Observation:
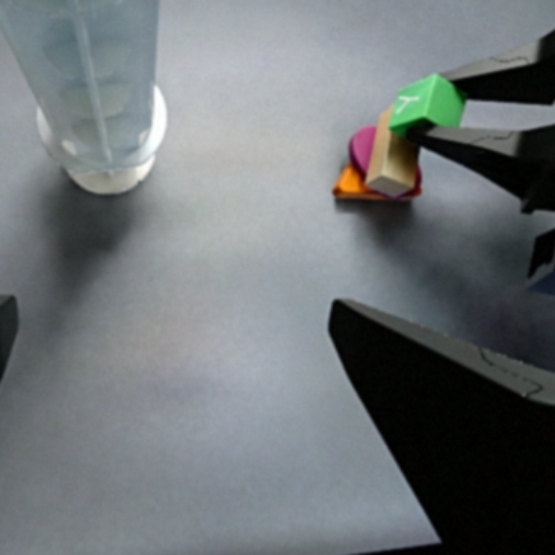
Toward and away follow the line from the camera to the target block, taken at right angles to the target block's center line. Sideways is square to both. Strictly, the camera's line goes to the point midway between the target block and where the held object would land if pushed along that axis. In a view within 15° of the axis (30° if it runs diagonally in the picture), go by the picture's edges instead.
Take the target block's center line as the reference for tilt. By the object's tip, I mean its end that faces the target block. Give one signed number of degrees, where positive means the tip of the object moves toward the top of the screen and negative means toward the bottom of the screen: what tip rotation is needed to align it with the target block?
-17
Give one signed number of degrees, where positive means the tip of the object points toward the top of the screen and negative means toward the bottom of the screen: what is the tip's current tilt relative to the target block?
17
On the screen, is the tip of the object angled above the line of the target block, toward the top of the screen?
Yes
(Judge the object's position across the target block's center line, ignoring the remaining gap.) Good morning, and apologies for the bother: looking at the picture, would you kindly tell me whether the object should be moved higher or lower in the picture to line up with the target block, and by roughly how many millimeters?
Lower, by 12.4 mm
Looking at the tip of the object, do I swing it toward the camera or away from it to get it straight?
Away
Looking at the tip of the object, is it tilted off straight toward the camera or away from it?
Toward
